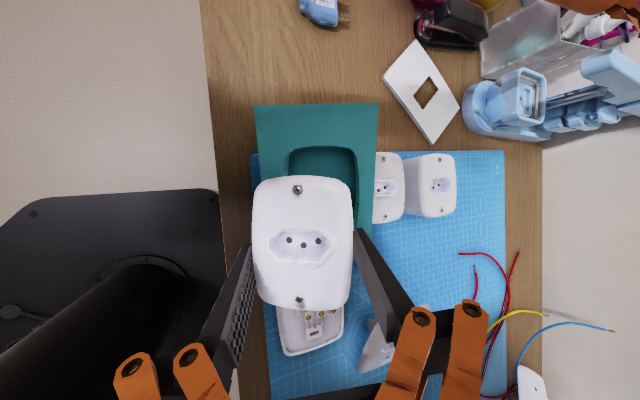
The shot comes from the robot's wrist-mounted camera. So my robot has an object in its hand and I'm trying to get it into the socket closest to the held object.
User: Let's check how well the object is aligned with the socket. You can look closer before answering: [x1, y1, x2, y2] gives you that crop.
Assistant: [140, 70, 420, 350]
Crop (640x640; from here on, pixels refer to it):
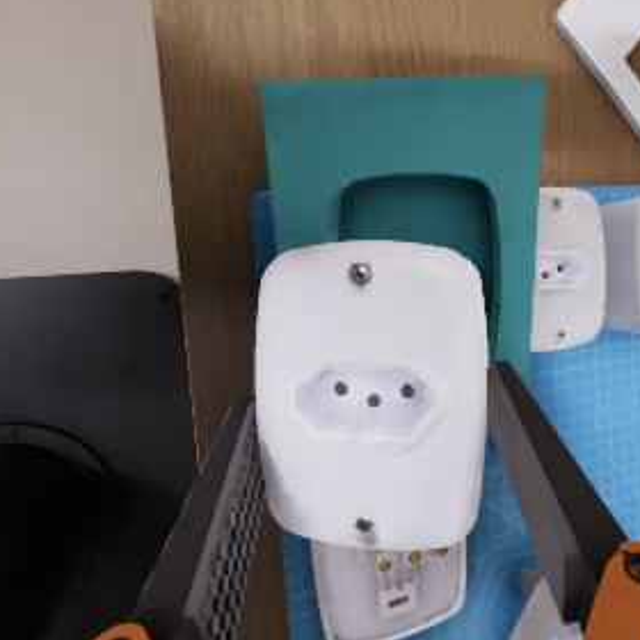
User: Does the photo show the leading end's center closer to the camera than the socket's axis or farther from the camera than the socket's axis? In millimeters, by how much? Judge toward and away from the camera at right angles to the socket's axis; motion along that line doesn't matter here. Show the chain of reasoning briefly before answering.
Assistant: Leading end at (400, 364), socket at (414, 289)
Gap along the axis ≈ 14.6 mm
Pushed straight in, it lands at (402, 348)
Its miss has a component of 59.8 px farther from the camera
Scale that way ≈ 2.57 px/mm
Offset = 59.8 / 2.57 = 23.3 mm
Final answer: 23.3 mm farther
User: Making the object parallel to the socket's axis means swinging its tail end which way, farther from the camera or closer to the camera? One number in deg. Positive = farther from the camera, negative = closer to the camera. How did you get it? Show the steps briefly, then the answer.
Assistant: Leading end at (400, 364)
30 mm back along its center line: (378, 385)
If it were straight, that would be at (394, 408)
The difference has a component of 19.7 px closer to the camera
At about 3.09 px/mm, that's 19.7 / 3.09 = 6.4 mm
Its tail end leans asin(6.4 / 30) = 12° that way, so its leading end points farther from the camera
Final answer: 12
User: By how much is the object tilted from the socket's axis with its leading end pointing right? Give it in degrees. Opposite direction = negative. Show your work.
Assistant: Leading end at (400, 364)
30 mm back along its center line: (378, 385)
If it were straight, that would be at (394, 408)
The difference has a component of 18.1 px left
At about 3.47 px/mm, that's 18.1 / 3.47 = 5.2 mm
Its tail end leans asin(5.2 / 30) = 10° that way, so its leading end points right
Final answer: 10
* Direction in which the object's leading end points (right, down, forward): [0.18, -0.07, 0.98]
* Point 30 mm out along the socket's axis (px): (411, 317)
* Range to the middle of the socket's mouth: 18.4 cm
